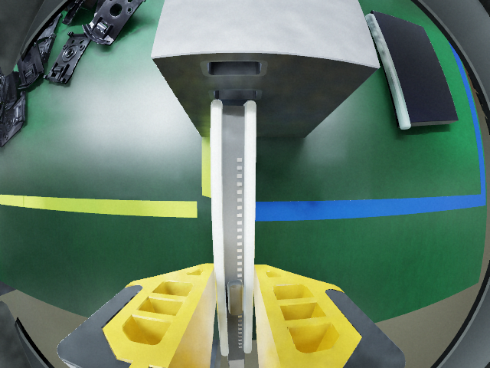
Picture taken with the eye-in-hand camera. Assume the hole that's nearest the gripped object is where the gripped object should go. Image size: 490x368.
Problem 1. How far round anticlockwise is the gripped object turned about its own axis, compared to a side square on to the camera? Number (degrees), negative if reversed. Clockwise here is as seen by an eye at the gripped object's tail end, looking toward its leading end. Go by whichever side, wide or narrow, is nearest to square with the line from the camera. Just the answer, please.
-7

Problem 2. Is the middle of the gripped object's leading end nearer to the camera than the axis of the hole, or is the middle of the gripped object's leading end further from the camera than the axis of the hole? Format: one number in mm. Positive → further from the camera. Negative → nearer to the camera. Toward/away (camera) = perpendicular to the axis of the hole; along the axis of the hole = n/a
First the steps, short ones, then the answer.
Leading end at (233, 100), hole at (235, 94)
Gap along the axis ≈ 4.8 mm
Pushed straight in, it lands at (233, 88)
Its miss has a component of 5.8 px nearer to the camera
Scale that way ≈ 1.2 px/mm
Offset = 5.8 / 1.2 = 4.8 mm
=> -4.8

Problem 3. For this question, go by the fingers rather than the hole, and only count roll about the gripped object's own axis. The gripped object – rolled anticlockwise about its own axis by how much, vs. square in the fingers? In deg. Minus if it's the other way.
-10

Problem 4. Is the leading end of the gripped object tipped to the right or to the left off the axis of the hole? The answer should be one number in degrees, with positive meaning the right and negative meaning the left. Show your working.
Leading end at (233, 100)
50 mm back along its center line: (233, 238)
If it were straight, that would be at (232, 248)
The difference has a component of 0.6 px to the right
At about 2.84 px/mm, that's 0.6 / 2.84 = 0.2 mm
Its tail end leans asin(0.2 / 50) = 0° that way
=> 0

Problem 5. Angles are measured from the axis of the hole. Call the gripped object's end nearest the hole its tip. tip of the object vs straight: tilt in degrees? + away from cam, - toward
-13°

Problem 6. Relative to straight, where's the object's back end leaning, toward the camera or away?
It's leaning away from the camera.

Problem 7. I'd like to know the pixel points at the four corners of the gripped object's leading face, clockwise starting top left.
(211, 98), (256, 99), (252, 103), (210, 102)

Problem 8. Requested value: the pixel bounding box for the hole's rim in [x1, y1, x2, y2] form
[212, 90, 257, 99]
